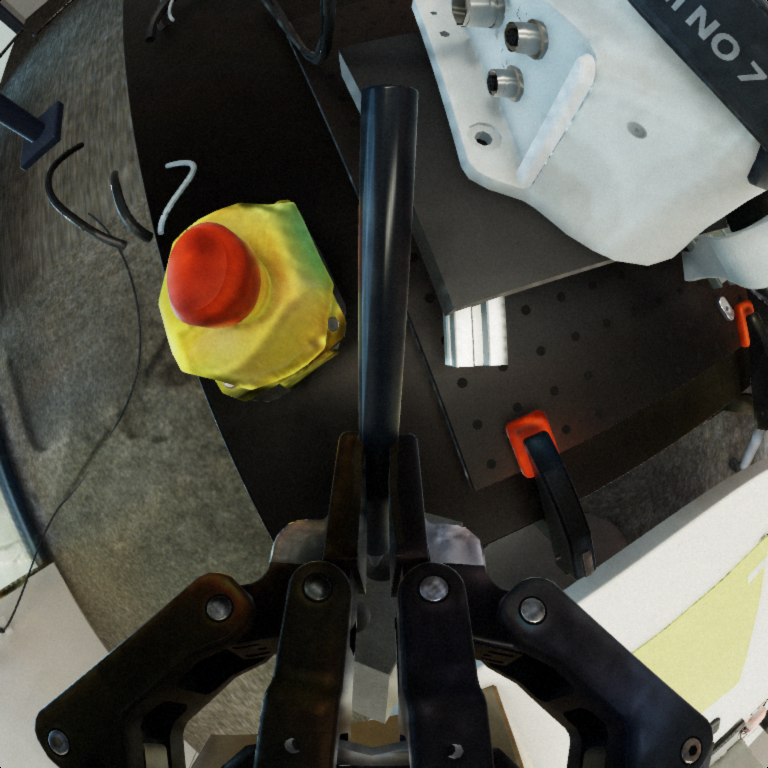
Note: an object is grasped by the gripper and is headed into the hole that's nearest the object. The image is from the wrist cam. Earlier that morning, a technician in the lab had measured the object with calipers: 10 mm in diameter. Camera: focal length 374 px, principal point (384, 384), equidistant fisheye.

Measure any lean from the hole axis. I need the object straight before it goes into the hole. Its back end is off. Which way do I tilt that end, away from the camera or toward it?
Away from the camera.

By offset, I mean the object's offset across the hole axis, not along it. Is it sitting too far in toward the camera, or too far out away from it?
Too far in toward the camera

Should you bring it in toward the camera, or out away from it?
Out away from it

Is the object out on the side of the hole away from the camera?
No

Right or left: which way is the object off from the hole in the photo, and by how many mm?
Left, 2 mm

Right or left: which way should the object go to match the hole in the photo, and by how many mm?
Right, 2 mm
